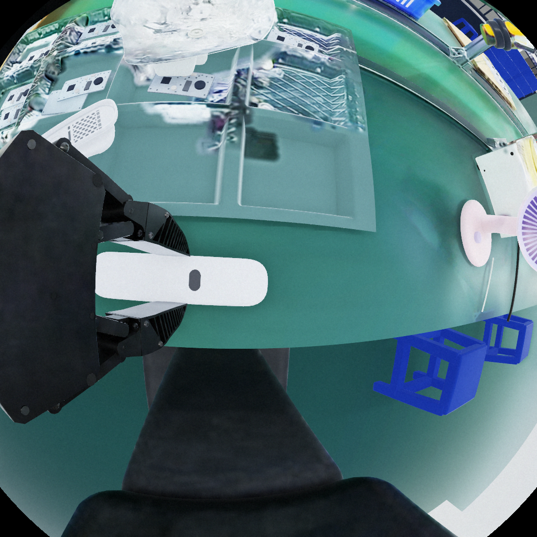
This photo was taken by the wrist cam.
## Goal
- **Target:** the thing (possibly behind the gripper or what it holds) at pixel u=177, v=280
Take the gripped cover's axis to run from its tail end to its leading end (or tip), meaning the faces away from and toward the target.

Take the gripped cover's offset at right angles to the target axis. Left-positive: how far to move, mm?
-2.4 mm

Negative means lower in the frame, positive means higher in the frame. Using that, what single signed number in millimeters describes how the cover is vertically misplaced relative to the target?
+1.5 mm
